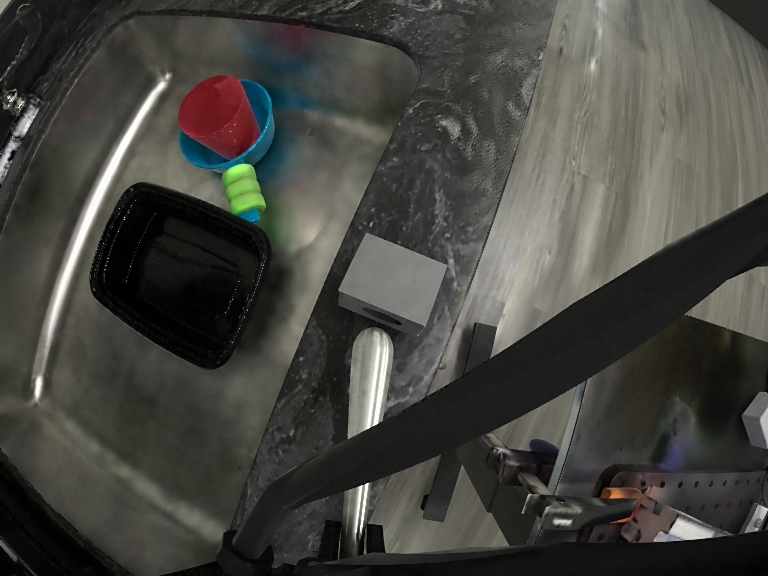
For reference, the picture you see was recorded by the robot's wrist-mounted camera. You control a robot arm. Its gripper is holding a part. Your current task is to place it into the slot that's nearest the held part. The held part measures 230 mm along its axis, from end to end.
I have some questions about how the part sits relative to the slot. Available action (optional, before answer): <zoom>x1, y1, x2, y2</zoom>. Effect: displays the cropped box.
<zoom>280, 280, 440, 440</zoom>
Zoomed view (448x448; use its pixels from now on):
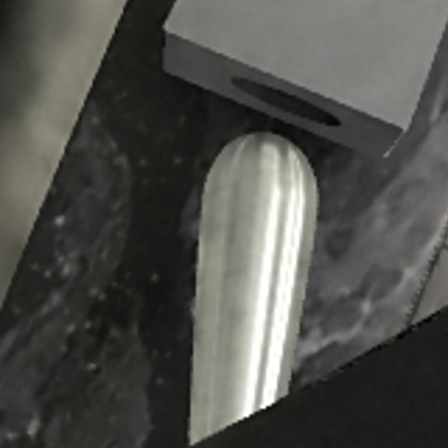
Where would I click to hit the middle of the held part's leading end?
(267, 133)
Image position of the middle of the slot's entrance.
(285, 102)
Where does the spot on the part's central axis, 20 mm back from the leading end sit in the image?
(256, 236)
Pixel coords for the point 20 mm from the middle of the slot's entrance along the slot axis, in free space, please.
(244, 198)
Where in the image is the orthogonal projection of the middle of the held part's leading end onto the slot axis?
(270, 137)
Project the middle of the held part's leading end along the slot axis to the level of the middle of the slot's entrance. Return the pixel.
(283, 97)
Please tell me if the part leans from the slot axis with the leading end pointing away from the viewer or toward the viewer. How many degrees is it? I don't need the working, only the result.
10 deg away
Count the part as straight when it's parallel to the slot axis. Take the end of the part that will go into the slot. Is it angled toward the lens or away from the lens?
Away from the lens
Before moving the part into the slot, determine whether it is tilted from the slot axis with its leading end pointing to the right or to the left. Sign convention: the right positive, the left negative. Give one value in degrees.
-15
